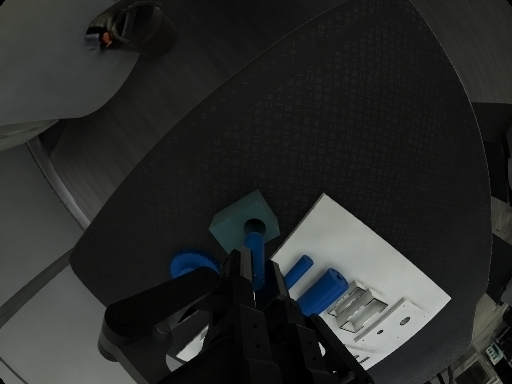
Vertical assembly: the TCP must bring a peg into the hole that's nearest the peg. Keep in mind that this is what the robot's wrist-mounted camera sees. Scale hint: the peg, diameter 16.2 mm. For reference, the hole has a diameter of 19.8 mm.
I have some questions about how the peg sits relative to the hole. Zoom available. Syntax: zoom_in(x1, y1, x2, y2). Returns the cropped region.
zoom_in(210, 190, 310, 290)
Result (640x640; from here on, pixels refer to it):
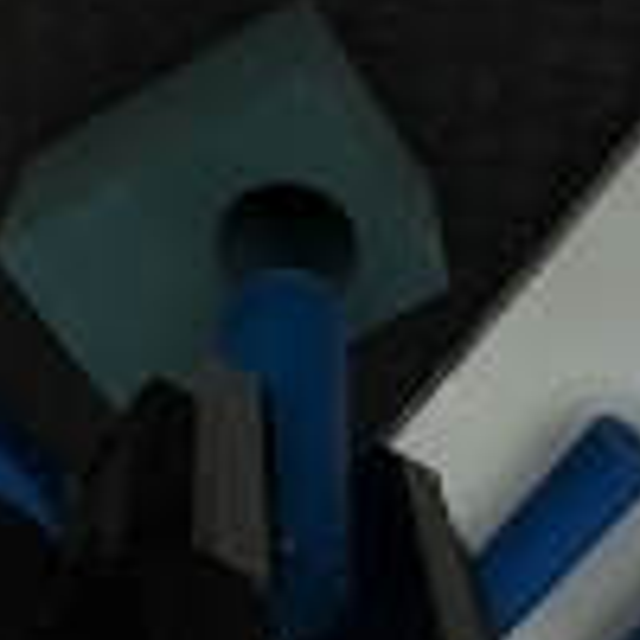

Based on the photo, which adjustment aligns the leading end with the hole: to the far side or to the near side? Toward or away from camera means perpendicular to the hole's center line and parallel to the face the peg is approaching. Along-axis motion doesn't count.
near side
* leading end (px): [283, 317]
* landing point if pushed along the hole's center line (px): [284, 274]
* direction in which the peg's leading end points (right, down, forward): [0.02, -0.40, 0.92]
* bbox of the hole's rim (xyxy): [212, 182, 358, 311]

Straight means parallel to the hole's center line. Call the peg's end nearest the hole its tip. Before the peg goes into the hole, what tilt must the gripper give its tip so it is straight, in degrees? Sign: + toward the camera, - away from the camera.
-6°

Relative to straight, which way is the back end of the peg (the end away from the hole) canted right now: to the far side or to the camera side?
Far side
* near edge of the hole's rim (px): [287, 182]
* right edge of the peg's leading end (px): [345, 319]
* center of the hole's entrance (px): [285, 248]
